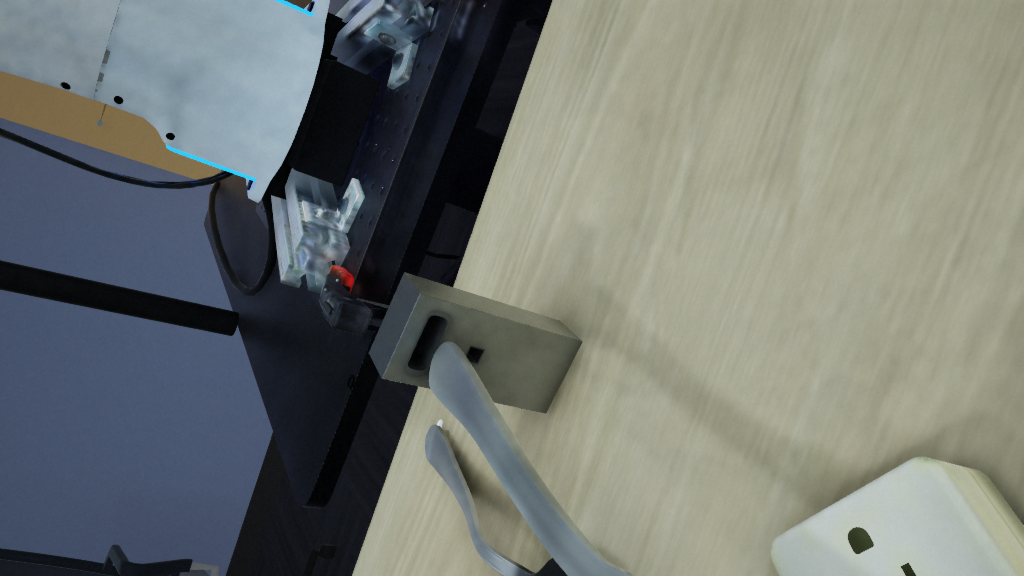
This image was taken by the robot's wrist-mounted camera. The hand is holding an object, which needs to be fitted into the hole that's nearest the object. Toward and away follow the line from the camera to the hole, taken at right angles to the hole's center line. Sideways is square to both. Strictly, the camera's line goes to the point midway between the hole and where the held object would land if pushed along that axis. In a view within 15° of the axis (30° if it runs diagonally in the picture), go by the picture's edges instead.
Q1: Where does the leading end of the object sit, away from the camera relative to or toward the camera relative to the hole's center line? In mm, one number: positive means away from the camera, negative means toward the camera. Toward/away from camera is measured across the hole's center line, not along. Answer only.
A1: 5

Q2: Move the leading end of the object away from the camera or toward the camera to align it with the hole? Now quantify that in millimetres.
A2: Toward, 5 mm
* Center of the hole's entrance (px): (428, 343)
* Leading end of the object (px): (436, 356)
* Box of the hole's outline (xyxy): [405, 313, 450, 372]
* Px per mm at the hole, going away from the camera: 2.2
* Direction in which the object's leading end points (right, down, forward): [-0.41, -0.38, 0.83]
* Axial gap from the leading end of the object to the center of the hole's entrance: 3 mm
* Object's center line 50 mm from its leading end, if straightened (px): (485, 428)
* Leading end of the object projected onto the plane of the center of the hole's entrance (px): (434, 352)
